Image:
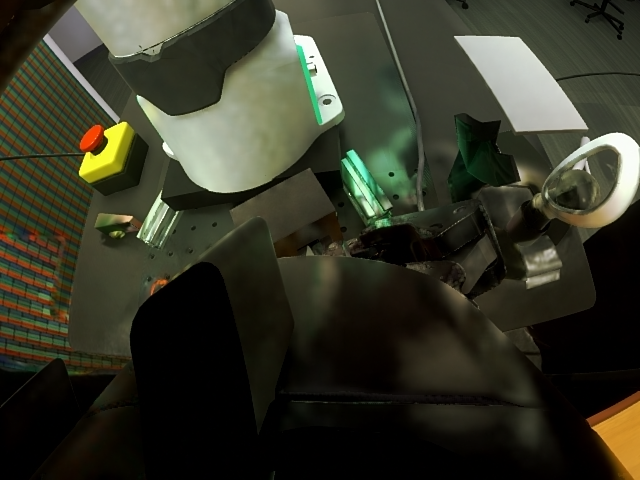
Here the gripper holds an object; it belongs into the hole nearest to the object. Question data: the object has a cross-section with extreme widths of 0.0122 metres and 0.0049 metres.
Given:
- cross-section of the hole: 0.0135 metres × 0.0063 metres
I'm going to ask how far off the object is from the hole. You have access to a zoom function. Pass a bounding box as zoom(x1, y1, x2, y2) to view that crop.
zoom(270, 190, 370, 290)
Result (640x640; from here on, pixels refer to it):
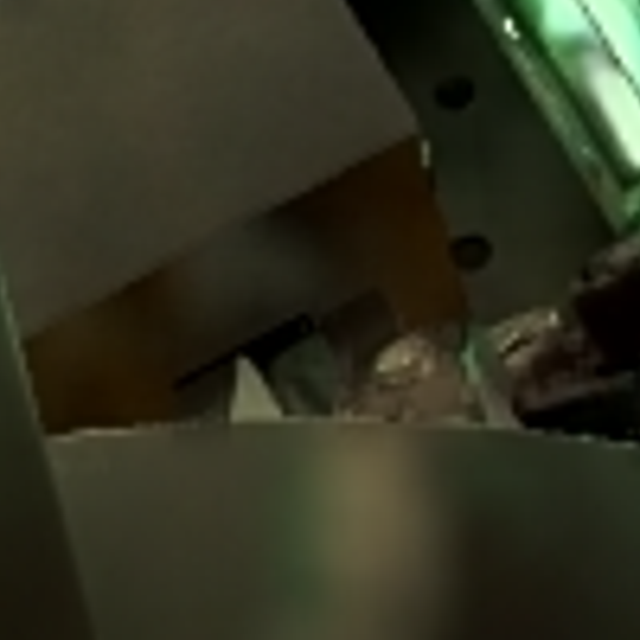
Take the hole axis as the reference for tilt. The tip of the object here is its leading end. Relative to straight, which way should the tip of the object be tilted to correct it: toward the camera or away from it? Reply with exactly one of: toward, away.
away
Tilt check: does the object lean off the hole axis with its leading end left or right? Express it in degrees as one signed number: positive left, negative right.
0
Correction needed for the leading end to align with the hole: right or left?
Left
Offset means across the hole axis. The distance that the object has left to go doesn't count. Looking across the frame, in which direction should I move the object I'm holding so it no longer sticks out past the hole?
To the left.
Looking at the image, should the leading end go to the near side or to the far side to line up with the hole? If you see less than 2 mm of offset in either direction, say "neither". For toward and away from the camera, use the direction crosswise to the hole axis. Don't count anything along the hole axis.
Far side
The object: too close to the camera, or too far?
Too close
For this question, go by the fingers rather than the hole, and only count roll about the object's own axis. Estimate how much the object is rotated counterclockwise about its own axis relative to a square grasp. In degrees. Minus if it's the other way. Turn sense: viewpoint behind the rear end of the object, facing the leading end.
-7
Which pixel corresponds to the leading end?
(297, 345)
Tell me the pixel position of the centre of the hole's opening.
(245, 361)
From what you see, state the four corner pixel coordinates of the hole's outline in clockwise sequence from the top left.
(176, 382), (301, 315), (312, 340), (191, 405)
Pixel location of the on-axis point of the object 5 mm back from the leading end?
(321, 390)
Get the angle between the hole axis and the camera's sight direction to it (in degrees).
65°
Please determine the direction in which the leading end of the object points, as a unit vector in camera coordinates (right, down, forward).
[-0.46, -0.85, 0.24]
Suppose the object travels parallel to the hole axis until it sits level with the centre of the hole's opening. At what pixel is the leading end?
(286, 324)
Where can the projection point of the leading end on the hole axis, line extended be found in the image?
(256, 382)
